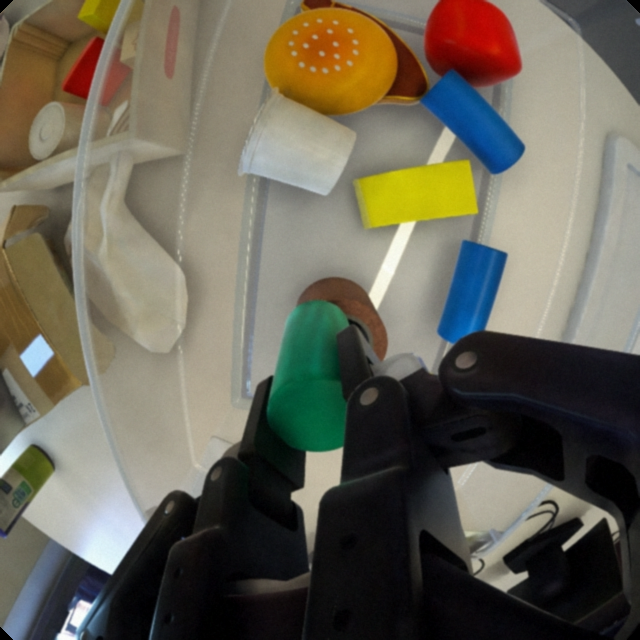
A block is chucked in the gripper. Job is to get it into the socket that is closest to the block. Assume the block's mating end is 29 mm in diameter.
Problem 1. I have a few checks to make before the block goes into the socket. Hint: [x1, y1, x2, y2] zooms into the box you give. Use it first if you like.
[180, 210, 430, 460]
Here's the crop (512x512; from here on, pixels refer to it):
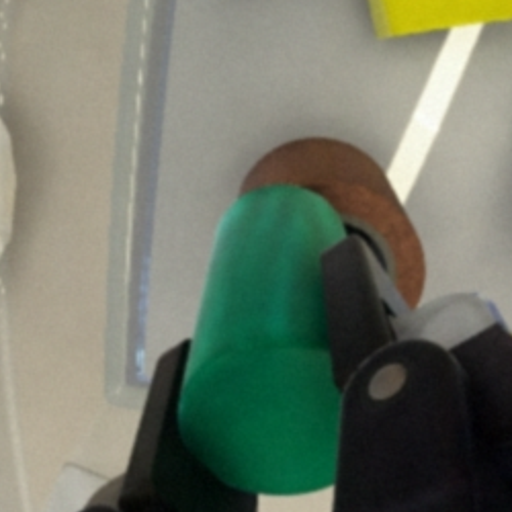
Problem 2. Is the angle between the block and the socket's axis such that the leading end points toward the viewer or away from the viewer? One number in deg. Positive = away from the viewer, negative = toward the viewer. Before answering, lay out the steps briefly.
If it were straight, the block would be seen about 23° from end-on
It's seen about 24° from end-on
Its tail end leans 24 - 23 = 1° away from the viewer, so its leading end points toward the viewer
Answer: -1
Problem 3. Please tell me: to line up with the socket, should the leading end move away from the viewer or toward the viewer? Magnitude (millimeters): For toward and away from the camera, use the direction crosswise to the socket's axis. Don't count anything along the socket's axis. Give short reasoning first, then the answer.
Leading end at (280, 245), socket at (324, 280)
Gap along the axis ≈ 6.7 mm
Pushed straight in, it lands at (280, 233)
Its miss has a component of 49.2 px toward the viewer
Scale that way ≈ 3.93 px/mm
Offset = 49.2 / 3.93 = 12.5 mm
Answer: away, 12.5 mm
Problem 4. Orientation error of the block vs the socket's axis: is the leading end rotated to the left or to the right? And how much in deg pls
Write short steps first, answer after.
Leading end at (280, 245)
50 mm back along its center line: (280, 380)
If it were straight, that would be at (276, 375)
The difference has a component of 3.6 px to the right
At about 6.78 px/mm, that's 3.6 / 6.78 = 0.5 mm
Its tail end leans asin(0.5 / 50) = 1° that way, so its leading end points to the left
Answer: left, 1 deg
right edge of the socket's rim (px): (388, 276)
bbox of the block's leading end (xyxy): [214, 182, 345, 302]
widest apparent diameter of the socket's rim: 128 px
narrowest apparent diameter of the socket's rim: 115 px
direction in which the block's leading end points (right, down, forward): [-0.01, -0.37, 0.93]
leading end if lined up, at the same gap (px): (325, 293)
